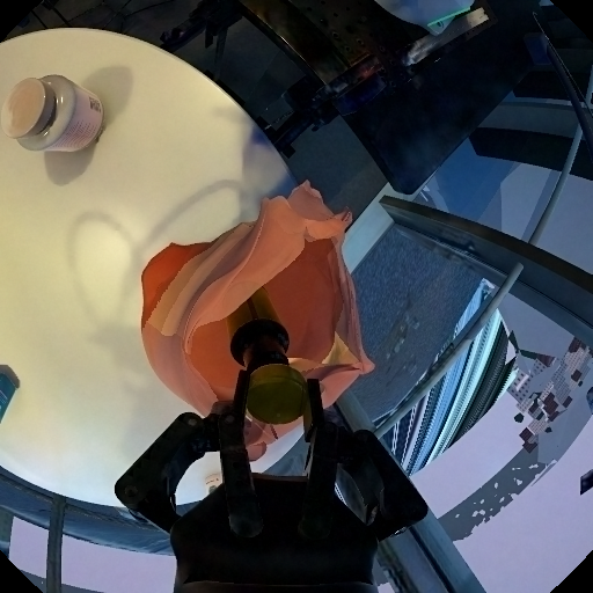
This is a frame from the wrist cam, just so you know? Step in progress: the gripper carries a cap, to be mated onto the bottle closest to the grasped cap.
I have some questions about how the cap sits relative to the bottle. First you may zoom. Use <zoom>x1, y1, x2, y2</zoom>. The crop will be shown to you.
<zoom>220, 300, 340, 420</zoom>
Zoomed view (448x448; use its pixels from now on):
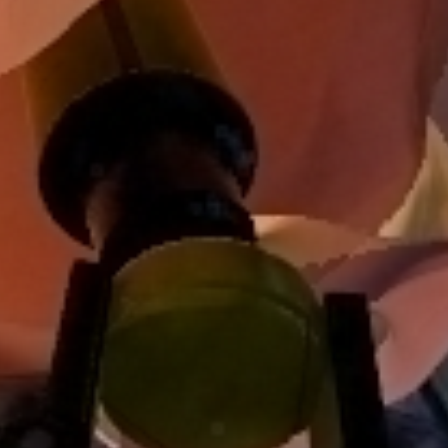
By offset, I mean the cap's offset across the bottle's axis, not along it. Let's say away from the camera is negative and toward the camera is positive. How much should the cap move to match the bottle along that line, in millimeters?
-4 mm
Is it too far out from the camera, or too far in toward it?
Too far in toward the camera, 4 mm.
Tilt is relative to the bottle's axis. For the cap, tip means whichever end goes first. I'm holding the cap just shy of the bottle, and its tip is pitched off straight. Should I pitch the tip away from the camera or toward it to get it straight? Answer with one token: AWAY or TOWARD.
TOWARD
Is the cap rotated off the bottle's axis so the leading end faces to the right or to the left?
right
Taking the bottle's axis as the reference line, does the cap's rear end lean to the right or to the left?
left
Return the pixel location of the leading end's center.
[210, 326]
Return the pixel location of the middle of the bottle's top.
[179, 253]
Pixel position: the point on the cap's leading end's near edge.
[184, 239]
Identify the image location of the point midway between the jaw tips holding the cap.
[212, 315]
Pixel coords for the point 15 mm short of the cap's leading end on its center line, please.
[210, 383]
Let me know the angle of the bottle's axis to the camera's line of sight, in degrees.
45°
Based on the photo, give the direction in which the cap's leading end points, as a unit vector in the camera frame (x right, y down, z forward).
[-0.06, -0.36, 0.93]
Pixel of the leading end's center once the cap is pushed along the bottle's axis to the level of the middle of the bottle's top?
[178, 237]
